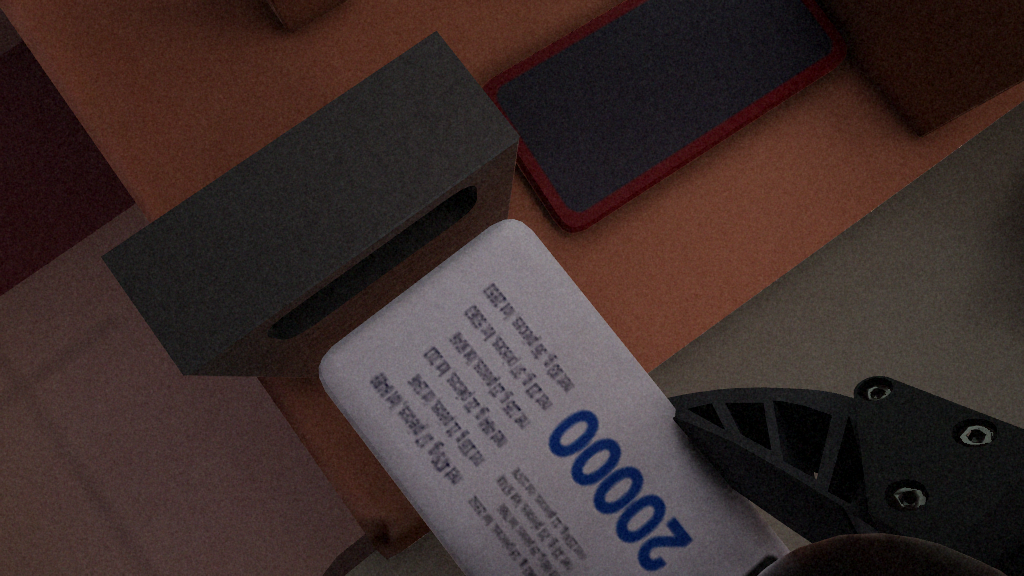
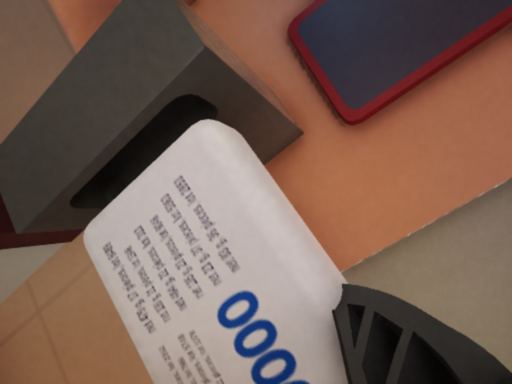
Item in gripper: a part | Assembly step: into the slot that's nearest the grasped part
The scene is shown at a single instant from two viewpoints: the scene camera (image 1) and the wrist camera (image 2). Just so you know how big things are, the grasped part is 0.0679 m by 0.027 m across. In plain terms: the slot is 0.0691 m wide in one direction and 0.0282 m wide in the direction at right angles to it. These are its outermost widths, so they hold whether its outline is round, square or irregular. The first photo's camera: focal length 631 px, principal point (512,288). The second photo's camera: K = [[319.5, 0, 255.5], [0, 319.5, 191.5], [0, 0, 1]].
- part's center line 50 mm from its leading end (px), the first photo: (530,434)
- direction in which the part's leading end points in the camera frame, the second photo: [-0.55, -0.80, 0.24]
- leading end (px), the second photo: (154,176)
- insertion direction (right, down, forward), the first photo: [-0.61, -0.79, 0.09]
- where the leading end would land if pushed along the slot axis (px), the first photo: (387,250)
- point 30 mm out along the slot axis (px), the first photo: (442,349)
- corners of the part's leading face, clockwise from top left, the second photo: (80,226), (198,113), (227,127), (122,222)
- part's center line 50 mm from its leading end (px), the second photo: (227,297)

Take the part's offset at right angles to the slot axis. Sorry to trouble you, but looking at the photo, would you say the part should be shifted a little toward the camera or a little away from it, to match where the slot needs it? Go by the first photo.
away

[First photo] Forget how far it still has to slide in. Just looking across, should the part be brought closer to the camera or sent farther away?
farther away
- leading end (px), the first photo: (414,287)
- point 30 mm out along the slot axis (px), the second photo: (180,222)
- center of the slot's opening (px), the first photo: (378,264)
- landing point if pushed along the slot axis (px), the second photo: (139,149)
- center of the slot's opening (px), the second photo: (144,158)

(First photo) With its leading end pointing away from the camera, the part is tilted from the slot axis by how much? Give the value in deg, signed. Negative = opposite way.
-1.5

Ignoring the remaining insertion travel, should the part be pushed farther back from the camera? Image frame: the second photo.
Yes.

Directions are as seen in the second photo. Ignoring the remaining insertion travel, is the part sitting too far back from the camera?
No.
